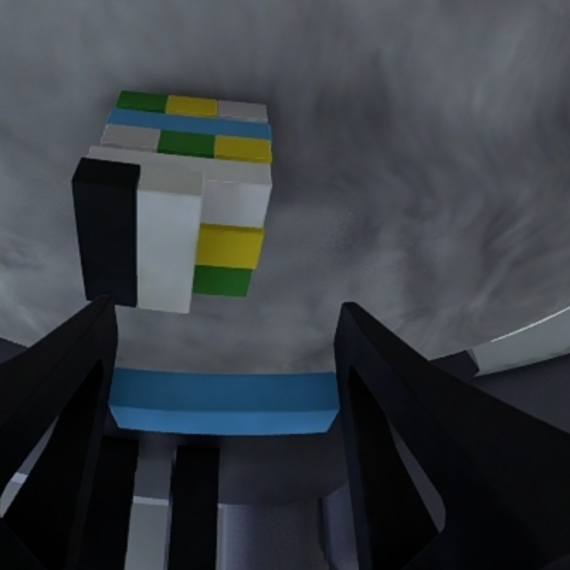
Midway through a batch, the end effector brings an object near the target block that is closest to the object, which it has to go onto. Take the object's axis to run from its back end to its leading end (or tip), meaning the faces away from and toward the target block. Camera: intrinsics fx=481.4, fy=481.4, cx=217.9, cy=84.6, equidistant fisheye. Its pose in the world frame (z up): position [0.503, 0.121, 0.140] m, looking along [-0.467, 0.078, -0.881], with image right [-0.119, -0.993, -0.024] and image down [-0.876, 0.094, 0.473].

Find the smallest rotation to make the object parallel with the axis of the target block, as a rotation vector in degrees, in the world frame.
[0, 1, 0]
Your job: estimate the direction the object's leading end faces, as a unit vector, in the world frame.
[0.02, 0.00, -1.00]
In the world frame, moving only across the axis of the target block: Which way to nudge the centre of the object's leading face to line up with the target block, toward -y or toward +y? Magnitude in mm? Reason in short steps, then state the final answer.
Move to the right ≈ 0.4 mm, along [-0.12, -0.99, 0.00]
Move further from the camera ≈ -2.0 mm, along [-0.99, 0.12, 0.00]
y: 0.4 × -0.99 + -2.0 × 0.12 = -0.6 mm
Answer: 0.6 mm -y
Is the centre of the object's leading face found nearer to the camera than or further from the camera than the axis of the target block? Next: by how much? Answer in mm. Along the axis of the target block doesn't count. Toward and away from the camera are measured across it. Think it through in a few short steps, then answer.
Leading end at (224, 387), target block at (228, 250)
Gap along the axis ≈ 44.6 mm
Pushed straight on, it lands at (226, 255)
Its miss has a component of 4.3 px further from the camera
Scale that way ≈ 2.18 px/mm
Offset = 4.3 / 2.18 = 2.0 mm
Answer: 2.0 mm further
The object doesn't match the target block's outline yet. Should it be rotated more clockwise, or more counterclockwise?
It should be rotated more clockwise.
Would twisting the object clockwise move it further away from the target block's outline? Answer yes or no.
No
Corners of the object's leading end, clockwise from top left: (113, 366), (335, 370), (323, 397), (123, 393)
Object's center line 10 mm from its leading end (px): (223, 424)
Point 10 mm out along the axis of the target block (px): (227, 276)
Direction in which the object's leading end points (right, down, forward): [0.02, -0.49, 0.87]
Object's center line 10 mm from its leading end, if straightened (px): (223, 423)
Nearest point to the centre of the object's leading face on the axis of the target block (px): (226, 383)
